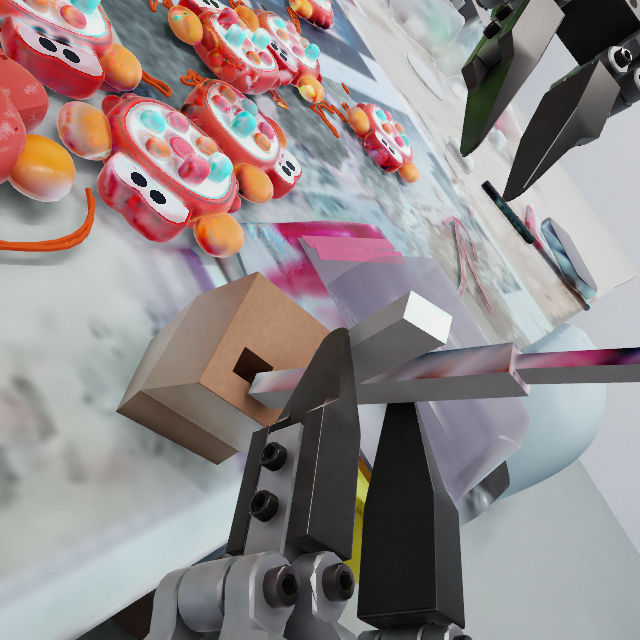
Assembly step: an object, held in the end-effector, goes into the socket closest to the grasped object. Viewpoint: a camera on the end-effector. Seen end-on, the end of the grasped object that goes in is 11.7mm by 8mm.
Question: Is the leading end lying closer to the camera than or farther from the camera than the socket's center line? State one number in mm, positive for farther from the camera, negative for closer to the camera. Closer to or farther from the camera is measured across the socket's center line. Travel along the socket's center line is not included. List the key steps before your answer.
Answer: Leading end at (263, 391), socket at (253, 369)
Gap along the axis ≈ 2.8 mm
Pushed straight in, it lands at (258, 391)
Its miss has a component of 2.9 px farther from the camera
Scale that way ≈ 2.43 px/mm
Offset = 2.9 / 2.43 = 1.2 mm
So: +1.2

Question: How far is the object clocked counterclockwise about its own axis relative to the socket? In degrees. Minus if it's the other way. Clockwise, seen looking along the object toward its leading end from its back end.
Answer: +1

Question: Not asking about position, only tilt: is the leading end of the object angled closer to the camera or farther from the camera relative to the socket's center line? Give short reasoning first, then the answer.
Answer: Leading end at (263, 391)
50 mm back along its center line: (379, 383)
If it were straight, that would be at (362, 382)
The difference has a component of 18.2 px farther from the camera
At about 2.55 px/mm, that's 18.2 / 2.55 = 7.1 mm
Its back end leans asin(7.1 / 50) = 8° that way, so its leading end points closer to the camera
So: closer

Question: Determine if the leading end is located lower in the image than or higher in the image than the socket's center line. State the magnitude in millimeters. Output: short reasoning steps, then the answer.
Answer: Leading end at (263, 391), socket at (253, 369)
Gap along the axis ≈ 2.8 mm
Pushed straight in, it lands at (258, 391)
Its miss has a component of 22.8 px down in the image
Scale that way ≈ 2.86 px/mm
Offset = 22.8 / 2.86 = 8.0 mm
So: lower, 8.0 mm

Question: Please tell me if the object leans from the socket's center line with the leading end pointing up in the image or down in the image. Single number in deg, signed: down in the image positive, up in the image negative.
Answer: -1
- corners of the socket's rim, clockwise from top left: (245, 346), (273, 367), (261, 391), (232, 371)
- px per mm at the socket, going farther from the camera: 2.4
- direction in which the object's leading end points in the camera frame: [-0.73, 0.13, 0.67]
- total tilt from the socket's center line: 8°
